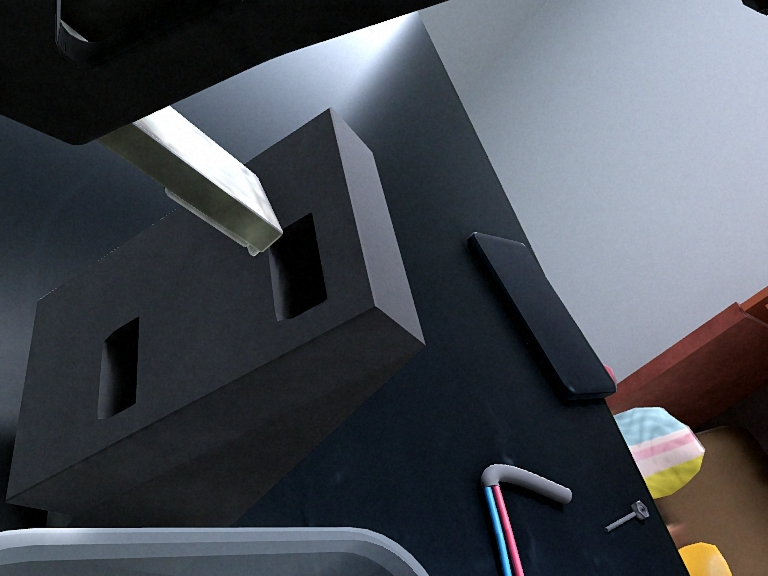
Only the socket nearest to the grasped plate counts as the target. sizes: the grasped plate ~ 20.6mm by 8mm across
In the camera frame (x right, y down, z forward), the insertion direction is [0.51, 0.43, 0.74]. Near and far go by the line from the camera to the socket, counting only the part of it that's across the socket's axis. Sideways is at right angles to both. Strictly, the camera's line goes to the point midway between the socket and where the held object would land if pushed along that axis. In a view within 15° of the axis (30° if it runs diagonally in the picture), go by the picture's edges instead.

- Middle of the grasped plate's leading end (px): (256, 216)
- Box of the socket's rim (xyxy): [268, 213, 326, 320]
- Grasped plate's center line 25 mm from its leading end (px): (157, 144)
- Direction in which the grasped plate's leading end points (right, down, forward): [0.53, 0.41, 0.74]
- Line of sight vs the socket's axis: 49 degrees
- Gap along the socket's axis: 20.7 mm
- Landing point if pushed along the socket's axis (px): (317, 263)
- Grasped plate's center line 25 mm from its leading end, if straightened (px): (159, 141)
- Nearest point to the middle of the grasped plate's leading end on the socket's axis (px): (233, 221)
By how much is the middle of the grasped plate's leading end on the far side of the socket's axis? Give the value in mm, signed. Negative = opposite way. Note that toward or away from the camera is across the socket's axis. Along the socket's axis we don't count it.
-5.4
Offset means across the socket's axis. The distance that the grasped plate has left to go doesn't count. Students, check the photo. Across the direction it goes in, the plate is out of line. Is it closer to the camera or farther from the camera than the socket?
Closer
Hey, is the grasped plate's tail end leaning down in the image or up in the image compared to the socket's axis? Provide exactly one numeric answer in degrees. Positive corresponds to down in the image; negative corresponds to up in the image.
1
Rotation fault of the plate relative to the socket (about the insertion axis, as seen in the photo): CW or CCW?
CCW
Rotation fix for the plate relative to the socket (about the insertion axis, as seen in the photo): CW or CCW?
CW
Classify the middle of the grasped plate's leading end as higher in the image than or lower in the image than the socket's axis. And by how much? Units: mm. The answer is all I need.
Higher, 3.6 mm
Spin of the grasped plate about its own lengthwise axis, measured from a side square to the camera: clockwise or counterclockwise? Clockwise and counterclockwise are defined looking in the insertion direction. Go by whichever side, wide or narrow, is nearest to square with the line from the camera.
Clockwise
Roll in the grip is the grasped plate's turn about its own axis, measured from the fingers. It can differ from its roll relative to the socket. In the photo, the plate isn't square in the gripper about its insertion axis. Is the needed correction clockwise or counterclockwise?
Clockwise
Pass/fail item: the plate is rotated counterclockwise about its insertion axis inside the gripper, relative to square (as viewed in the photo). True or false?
True
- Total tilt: 1 degree
